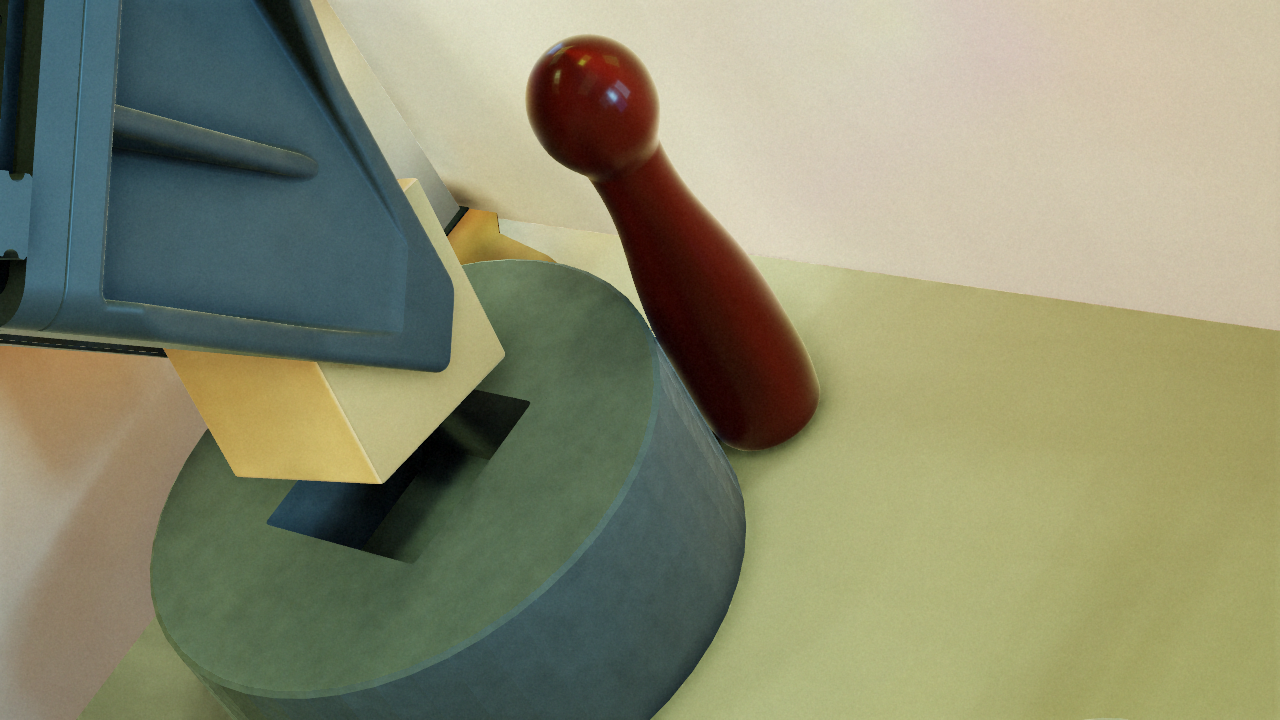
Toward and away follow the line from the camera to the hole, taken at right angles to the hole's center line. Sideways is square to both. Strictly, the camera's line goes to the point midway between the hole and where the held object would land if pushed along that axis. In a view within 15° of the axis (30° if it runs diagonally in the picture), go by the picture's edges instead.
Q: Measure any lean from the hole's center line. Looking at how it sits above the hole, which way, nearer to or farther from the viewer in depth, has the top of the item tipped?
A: Away from the viewer
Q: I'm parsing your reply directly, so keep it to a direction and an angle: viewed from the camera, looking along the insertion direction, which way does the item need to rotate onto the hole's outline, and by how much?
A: clockwise 5.0°
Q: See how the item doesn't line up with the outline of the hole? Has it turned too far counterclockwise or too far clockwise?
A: counterclockwise
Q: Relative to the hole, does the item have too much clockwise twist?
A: No.
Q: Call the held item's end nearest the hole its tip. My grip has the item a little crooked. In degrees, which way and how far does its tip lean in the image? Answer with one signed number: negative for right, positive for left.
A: 6.7°
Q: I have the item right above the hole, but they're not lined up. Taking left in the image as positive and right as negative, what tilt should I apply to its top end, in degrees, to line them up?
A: 6.7°
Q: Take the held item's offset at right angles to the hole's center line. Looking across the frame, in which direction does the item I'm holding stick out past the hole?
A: To the right.
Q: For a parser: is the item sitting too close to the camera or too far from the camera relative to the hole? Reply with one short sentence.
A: It is too close to the camera.
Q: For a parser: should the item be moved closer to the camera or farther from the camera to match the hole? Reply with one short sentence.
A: It should be moved farther from the camera.
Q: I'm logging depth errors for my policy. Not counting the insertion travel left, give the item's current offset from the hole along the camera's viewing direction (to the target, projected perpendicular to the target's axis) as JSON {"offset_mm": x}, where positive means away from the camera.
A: {"offset_mm": -2.7}
